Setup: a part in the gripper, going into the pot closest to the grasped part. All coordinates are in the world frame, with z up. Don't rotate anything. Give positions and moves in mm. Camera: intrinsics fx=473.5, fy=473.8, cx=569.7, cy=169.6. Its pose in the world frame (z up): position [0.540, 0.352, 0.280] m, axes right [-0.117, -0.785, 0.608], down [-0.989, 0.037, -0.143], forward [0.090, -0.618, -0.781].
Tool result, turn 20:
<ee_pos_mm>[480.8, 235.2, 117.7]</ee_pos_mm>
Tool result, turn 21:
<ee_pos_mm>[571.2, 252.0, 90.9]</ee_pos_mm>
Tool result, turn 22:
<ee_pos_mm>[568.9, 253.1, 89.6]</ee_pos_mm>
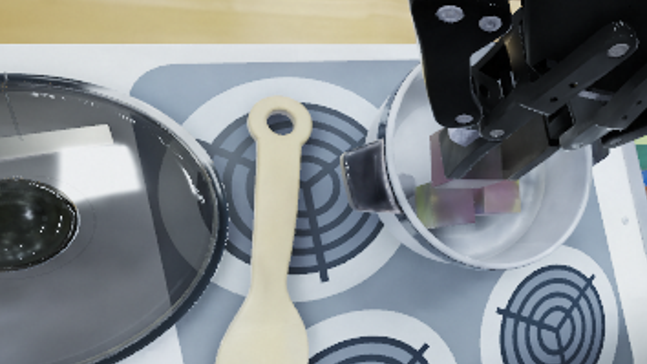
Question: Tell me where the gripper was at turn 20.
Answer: [480.8, 235.2, 117.7]
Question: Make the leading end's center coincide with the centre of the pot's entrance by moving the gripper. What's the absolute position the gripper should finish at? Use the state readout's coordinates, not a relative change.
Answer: [574.6, 221.1, 83.9]
